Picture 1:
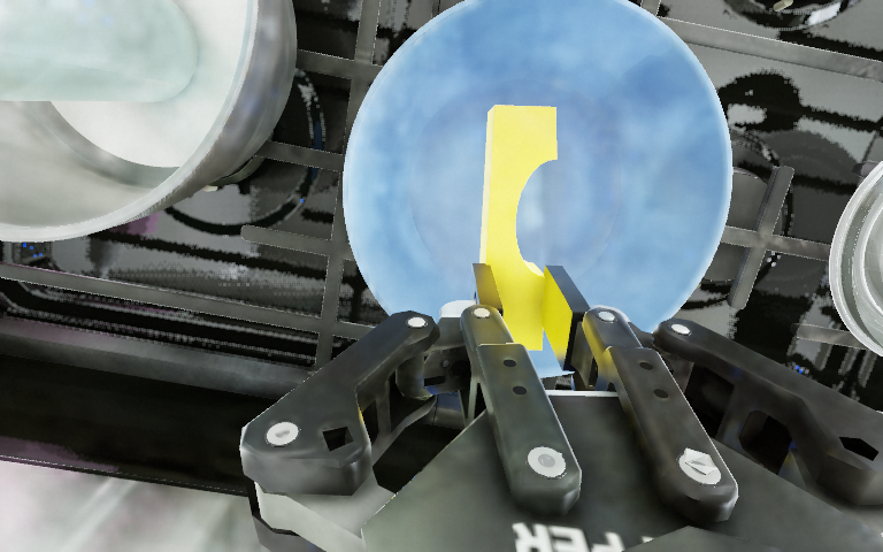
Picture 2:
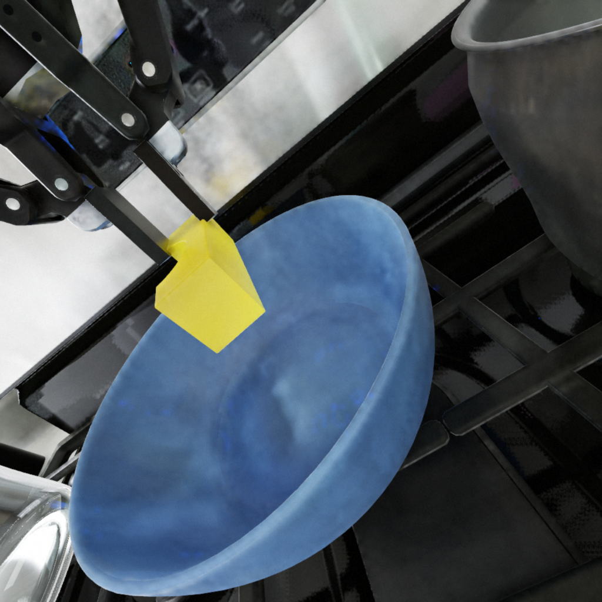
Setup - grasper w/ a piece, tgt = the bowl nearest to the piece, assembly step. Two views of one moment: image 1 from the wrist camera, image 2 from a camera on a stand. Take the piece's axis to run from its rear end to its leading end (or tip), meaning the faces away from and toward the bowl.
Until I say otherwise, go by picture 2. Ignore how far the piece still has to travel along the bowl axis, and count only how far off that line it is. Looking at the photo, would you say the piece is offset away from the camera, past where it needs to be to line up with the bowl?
Yes
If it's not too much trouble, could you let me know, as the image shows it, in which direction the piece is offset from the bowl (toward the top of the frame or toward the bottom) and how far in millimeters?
Toward the top of the frame, 15 mm
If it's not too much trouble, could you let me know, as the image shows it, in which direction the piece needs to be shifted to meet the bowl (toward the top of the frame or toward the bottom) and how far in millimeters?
Toward the bottom of the frame, 15 mm
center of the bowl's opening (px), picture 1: (536, 200)
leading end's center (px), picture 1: (509, 226)
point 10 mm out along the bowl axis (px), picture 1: (541, 201)
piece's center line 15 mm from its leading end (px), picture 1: (515, 231)
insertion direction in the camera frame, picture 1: [0.00, -0.24, 0.97]
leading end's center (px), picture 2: (225, 283)
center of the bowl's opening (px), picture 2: (222, 324)
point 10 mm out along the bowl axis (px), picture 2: (205, 310)
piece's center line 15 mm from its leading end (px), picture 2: (200, 260)
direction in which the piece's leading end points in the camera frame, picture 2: [0.58, 0.62, 0.53]
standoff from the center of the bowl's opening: 9 mm
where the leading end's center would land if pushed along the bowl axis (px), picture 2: (239, 296)
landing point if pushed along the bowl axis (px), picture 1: (506, 223)
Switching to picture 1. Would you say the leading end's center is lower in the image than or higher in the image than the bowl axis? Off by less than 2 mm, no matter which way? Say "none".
lower
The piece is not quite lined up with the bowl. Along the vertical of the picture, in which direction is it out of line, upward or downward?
Downward
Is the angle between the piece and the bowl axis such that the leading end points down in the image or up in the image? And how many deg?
0.1° up
